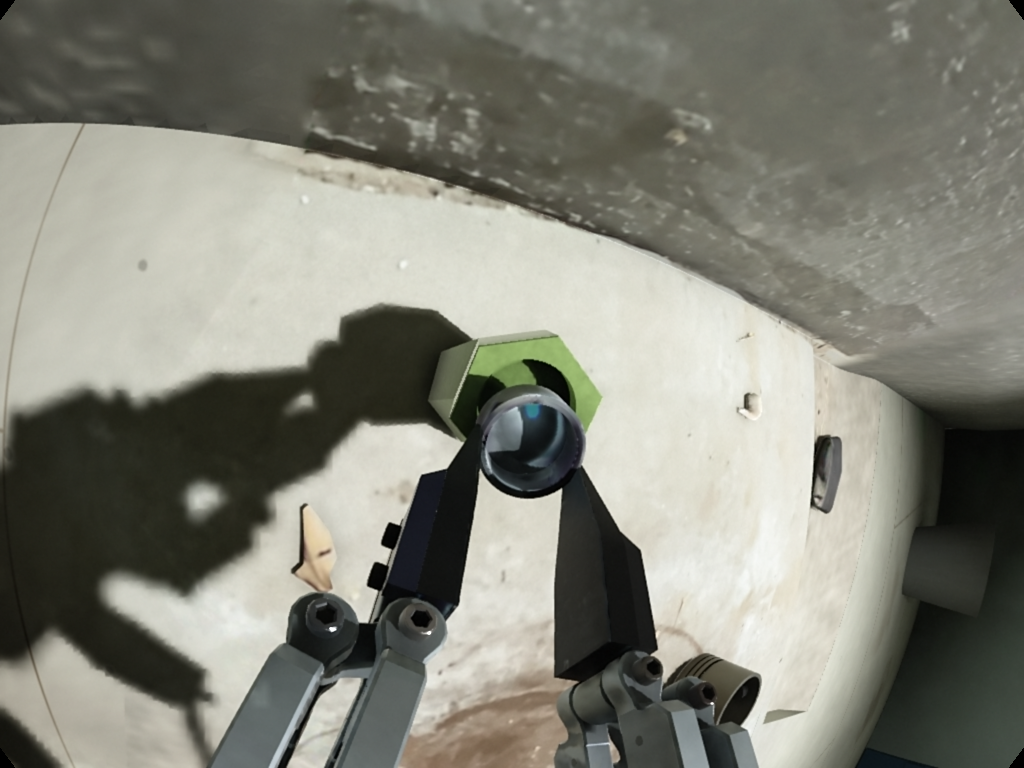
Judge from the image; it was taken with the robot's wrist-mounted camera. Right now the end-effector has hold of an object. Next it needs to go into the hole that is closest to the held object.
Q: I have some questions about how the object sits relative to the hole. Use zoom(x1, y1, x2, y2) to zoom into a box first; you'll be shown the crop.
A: zoom(360, 350, 570, 560)
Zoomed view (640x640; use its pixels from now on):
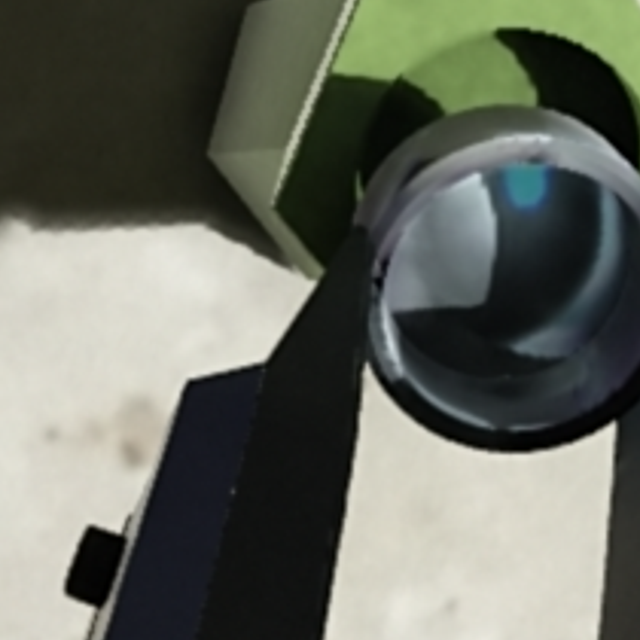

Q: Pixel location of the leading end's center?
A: [500, 250]

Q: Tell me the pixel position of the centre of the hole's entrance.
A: [509, 178]

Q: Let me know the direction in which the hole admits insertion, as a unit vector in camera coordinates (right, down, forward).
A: [-0.07, -0.19, 0.98]

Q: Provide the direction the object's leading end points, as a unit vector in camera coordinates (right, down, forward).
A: [-0.10, -0.18, 0.98]

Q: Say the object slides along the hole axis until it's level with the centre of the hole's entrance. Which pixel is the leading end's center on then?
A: [496, 238]

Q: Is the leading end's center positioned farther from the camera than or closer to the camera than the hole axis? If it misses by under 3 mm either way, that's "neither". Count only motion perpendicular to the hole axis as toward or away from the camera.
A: farther

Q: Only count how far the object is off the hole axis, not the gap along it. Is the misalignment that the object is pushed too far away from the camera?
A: Yes

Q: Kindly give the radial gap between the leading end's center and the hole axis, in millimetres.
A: 6.3 mm
